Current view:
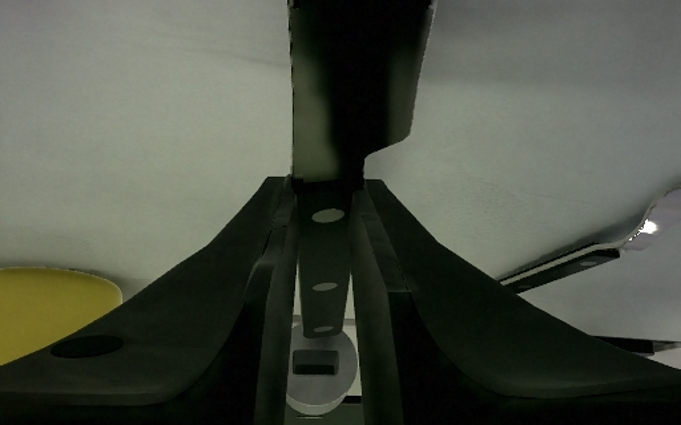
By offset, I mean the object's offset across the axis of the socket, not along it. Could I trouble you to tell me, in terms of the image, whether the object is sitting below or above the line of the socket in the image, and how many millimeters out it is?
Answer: Above, 10.6 mm
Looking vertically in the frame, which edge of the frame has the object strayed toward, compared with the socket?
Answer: The top edge
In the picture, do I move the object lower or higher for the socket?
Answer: Move it lower in the picture.
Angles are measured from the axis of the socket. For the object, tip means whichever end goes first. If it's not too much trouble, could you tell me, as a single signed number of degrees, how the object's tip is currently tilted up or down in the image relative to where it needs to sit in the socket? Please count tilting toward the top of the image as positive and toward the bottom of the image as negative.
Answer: -3°
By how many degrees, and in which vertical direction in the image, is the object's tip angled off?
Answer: 3° down
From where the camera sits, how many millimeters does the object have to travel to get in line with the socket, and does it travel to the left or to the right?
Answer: 1.9 mm, to the left
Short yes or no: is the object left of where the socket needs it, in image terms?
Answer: No
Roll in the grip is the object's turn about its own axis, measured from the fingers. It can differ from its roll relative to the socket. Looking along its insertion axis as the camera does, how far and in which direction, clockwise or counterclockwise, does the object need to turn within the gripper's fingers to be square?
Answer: It needs to turn 8° clockwise in the fingers.
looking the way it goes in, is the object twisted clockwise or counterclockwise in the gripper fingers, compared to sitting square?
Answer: counterclockwise
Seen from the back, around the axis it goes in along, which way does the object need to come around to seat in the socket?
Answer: Clockwise
